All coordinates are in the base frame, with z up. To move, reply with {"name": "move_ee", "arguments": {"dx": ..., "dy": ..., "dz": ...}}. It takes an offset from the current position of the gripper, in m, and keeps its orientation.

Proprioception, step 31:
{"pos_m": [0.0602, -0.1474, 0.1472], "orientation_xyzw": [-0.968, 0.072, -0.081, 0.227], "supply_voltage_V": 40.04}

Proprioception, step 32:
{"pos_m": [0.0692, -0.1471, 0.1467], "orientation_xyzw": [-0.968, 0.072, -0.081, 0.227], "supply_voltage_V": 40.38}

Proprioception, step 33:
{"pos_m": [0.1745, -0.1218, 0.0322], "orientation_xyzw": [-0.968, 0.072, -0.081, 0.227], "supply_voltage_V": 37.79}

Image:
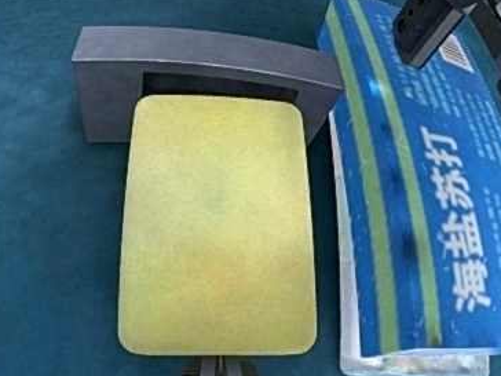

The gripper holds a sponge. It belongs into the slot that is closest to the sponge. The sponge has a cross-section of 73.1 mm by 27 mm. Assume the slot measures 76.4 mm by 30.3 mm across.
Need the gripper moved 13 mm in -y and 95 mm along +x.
{"name": "move_ee", "arguments": {"dx": 0.0950, "dy": -0.0130, "dz": 0.0000}}
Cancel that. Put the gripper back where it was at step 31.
{"name": "move_ee", "arguments": {"dx": -0.1143, "dy": -0.0256, "dz": 0.1150}}
